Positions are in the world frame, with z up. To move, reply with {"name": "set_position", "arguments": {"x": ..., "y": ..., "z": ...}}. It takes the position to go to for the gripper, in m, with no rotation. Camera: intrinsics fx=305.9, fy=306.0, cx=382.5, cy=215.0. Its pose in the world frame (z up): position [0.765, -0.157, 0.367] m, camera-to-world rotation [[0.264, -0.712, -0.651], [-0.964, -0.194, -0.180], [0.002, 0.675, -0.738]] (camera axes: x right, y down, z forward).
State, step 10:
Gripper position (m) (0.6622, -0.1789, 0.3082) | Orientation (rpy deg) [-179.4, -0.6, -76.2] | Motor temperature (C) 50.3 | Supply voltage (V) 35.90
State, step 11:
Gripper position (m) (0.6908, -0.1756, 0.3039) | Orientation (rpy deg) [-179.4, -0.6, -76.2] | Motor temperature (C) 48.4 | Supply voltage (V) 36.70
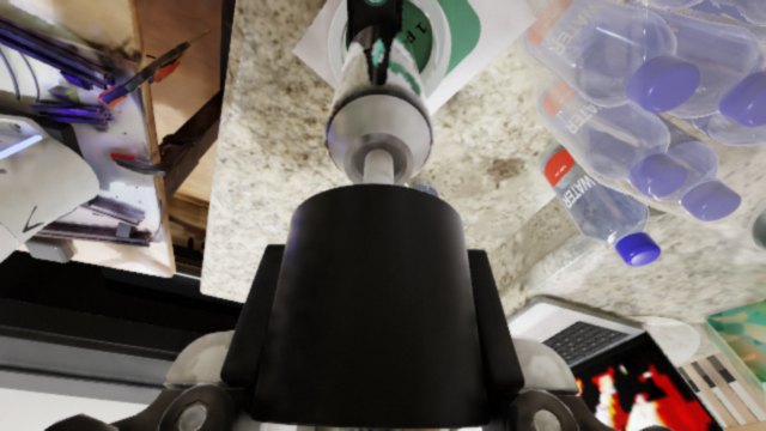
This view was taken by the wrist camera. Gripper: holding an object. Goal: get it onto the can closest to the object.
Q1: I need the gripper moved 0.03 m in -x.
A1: {"name": "set_position", "arguments": {"x": 0.6608, "y": -0.1756, "z": 0.3039}}
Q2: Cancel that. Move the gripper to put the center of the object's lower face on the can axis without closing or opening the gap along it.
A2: {"name": "set_position", "arguments": {"x": 0.6865, "y": -0.1769, "z": 0.3039}}
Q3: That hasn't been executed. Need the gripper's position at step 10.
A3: (0.6622, -0.1789, 0.3082)
